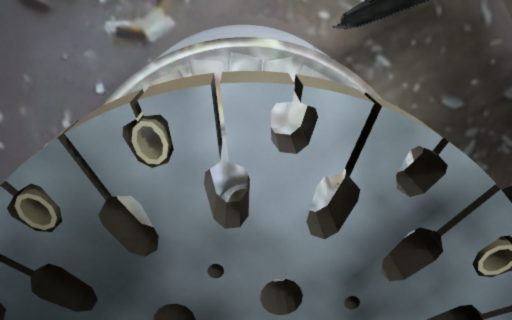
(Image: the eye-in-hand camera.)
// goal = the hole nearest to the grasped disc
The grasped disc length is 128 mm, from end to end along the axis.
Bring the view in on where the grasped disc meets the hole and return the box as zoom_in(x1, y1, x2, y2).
zoom_in(180, 120, 320, 260)
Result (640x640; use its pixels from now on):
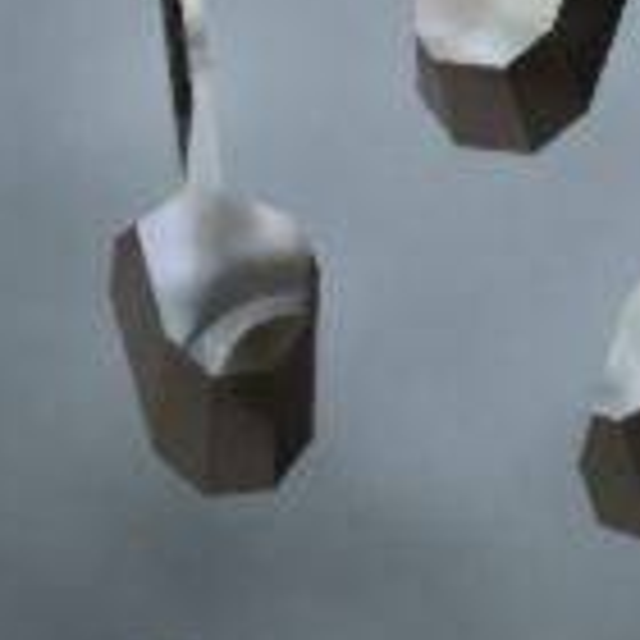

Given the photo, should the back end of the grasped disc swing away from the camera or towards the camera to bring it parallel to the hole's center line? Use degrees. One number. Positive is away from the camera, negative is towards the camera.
-1.1

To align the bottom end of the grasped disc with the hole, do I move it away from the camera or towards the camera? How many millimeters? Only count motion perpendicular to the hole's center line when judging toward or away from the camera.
5.1 mm away

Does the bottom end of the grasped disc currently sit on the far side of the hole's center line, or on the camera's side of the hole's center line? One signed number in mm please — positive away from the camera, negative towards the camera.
-5.1
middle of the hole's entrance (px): (300, 430)
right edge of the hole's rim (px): (451, 425)
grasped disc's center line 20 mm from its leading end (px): (301, 497)
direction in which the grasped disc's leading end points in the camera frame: [-0.03, -0.33, 0.94]
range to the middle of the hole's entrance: 19.5 cm
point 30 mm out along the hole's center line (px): (305, 602)
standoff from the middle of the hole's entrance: 2.6 mm
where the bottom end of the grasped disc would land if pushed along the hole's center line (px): (297, 373)
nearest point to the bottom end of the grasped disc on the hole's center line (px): (300, 443)
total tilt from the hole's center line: 1.1 deg
